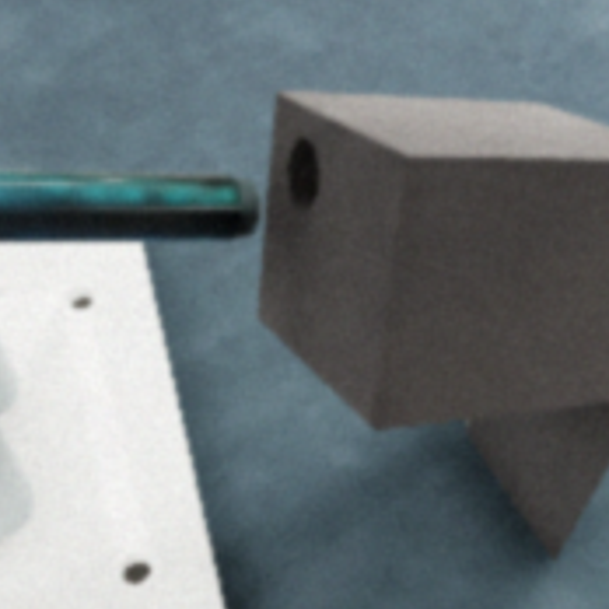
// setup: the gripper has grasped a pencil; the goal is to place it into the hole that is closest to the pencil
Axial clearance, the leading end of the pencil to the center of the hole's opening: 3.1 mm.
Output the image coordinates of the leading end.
(252, 208)
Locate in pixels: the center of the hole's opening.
(303, 175)
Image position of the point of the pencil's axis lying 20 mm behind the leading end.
(73, 206)
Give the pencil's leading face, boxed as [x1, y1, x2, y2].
[241, 178, 264, 237]
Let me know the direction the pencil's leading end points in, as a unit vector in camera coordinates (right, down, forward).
[0.87, -0.08, 0.49]
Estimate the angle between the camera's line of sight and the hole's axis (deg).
65°
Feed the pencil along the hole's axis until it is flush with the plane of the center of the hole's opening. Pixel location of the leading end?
(278, 207)
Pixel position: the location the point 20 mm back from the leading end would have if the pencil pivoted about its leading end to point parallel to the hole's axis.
(72, 209)
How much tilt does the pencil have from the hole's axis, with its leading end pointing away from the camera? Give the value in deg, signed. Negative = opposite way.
+1
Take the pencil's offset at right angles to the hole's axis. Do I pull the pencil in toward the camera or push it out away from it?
Pull it in toward the camera, 7 mm.
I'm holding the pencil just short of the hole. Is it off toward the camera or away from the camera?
It's off away from the camera.
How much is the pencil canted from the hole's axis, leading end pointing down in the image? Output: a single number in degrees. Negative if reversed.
+1
